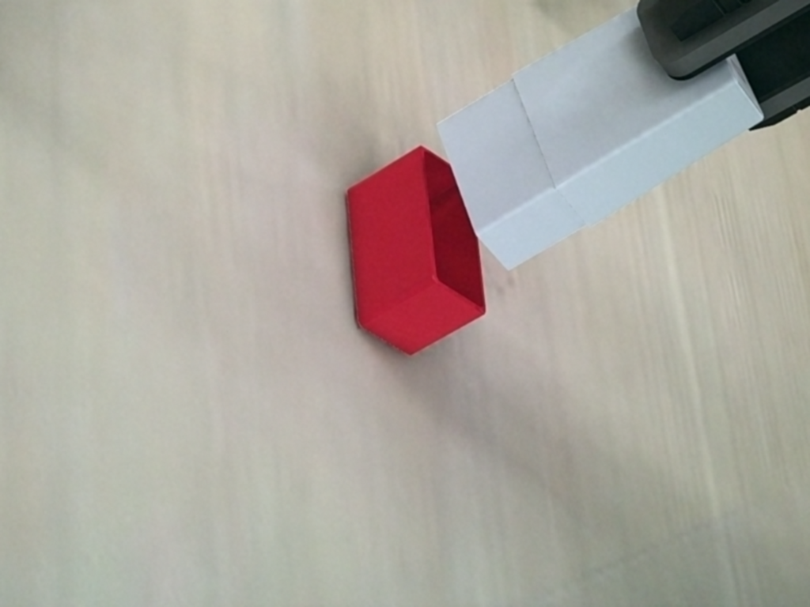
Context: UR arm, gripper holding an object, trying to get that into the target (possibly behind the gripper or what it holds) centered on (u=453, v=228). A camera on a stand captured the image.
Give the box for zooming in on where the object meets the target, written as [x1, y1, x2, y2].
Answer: [330, 0, 770, 440]
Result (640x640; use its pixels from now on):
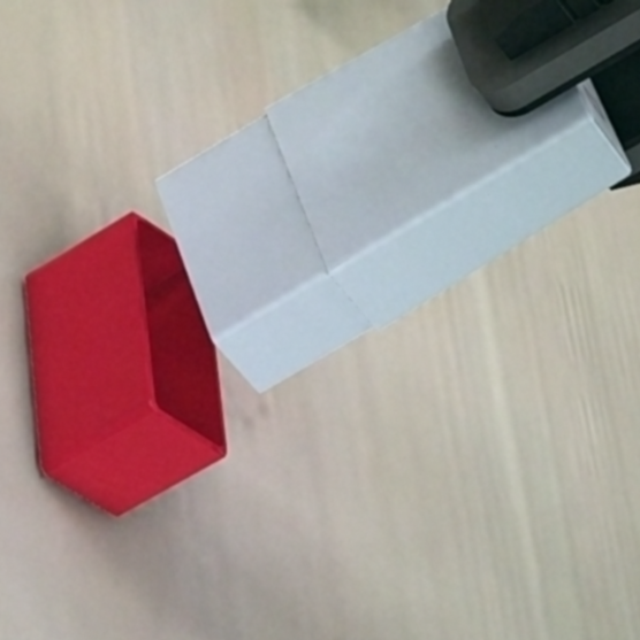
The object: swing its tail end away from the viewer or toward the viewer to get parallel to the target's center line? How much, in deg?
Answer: 17° toward
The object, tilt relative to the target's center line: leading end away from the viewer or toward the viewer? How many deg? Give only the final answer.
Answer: 17° toward
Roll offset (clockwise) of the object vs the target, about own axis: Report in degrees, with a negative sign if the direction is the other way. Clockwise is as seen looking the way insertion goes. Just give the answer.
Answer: +1
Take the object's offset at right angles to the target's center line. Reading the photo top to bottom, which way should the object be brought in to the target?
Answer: Toward the bottom
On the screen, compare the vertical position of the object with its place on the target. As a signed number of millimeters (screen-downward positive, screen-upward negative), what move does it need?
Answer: +4 mm
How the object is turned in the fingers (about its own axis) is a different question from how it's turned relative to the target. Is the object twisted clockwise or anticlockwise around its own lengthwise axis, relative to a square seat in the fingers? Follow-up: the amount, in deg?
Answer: 0°
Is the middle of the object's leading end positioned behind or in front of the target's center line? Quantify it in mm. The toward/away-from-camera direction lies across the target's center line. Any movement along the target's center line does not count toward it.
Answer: 4 mm in front
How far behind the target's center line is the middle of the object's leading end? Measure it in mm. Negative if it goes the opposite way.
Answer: -4
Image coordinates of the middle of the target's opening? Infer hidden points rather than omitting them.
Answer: (179, 332)
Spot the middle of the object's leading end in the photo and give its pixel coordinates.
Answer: (206, 286)
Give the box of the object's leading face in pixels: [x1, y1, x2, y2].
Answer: [153, 178, 261, 395]
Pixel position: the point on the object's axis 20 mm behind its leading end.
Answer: (324, 216)
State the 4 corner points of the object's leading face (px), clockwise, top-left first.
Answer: (153, 178), (202, 233), (261, 395), (211, 341)
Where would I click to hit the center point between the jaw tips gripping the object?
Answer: (549, 80)
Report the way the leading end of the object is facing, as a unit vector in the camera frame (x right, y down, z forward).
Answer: [-0.84, 0.49, 0.23]
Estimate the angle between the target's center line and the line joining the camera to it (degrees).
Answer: 62
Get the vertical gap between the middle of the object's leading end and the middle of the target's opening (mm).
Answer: 10
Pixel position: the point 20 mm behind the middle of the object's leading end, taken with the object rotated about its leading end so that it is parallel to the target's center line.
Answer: (314, 223)
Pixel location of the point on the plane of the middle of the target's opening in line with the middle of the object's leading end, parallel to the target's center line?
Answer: (156, 315)
